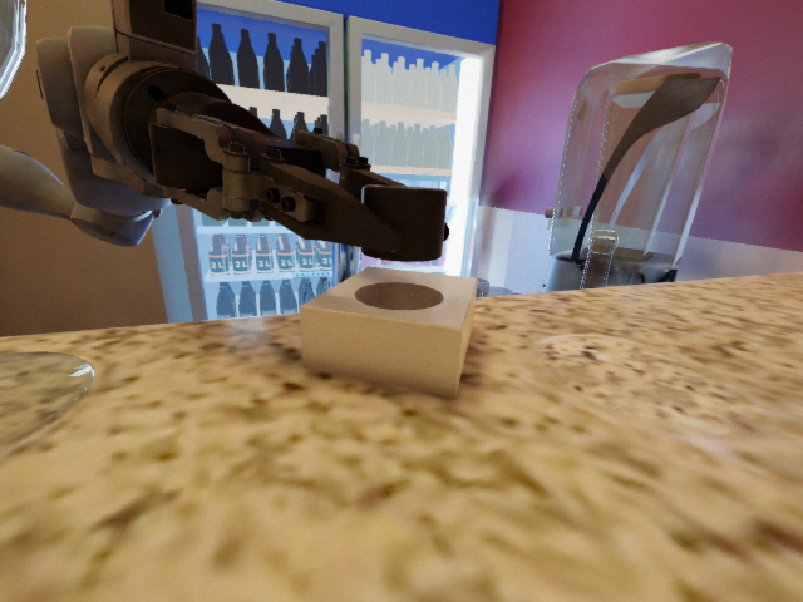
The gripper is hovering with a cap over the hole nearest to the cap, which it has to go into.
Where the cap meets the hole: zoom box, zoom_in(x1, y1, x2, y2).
zoom_in(290, 140, 500, 350)
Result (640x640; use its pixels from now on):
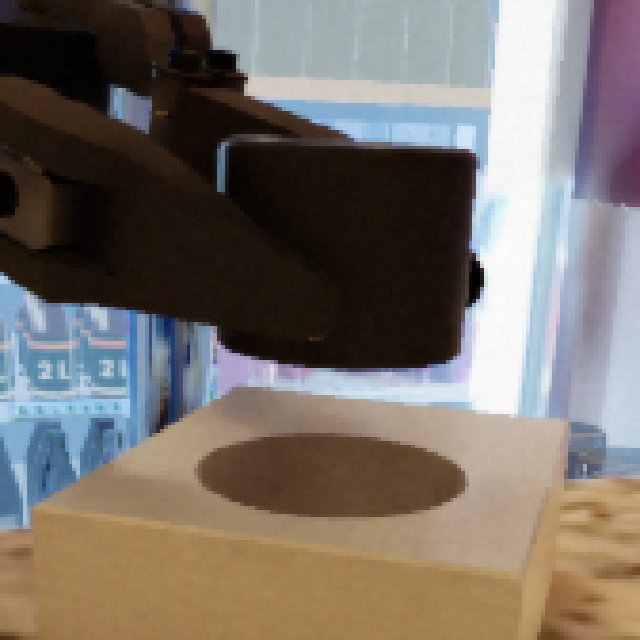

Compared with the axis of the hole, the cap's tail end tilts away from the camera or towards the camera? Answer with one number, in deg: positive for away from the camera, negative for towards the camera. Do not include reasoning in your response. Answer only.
-1

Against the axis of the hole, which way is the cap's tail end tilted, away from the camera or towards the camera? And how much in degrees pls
1° towards

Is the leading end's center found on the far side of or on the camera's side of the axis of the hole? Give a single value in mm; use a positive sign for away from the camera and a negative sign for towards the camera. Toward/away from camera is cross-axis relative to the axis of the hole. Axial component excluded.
0.4

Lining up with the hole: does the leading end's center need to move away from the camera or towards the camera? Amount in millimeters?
0.4 mm towards
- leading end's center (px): (339, 342)
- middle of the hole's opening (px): (331, 471)
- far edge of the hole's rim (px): (333, 434)
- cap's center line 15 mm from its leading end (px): (345, 220)
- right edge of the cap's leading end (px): (461, 348)
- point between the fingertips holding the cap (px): (416, 290)
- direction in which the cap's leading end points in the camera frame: [-0.05, 0.94, 0.33]
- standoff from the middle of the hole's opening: 17.0 mm
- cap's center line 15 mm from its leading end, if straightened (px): (344, 220)
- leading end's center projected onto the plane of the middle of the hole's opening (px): (334, 470)
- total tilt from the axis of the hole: 1°
